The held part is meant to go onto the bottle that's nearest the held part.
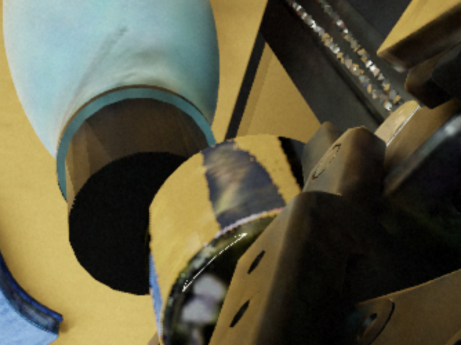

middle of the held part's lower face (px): x=252, y=237
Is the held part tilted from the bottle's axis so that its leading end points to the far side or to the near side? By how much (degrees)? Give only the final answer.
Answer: 1° to the far side
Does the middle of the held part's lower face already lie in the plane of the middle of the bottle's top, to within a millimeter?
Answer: no
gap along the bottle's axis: 25.8 mm
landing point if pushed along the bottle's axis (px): x=227, y=173
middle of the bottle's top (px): x=151, y=227
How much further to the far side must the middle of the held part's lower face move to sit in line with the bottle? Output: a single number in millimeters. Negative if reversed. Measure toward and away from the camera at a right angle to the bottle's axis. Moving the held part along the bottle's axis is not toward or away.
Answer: +6.6
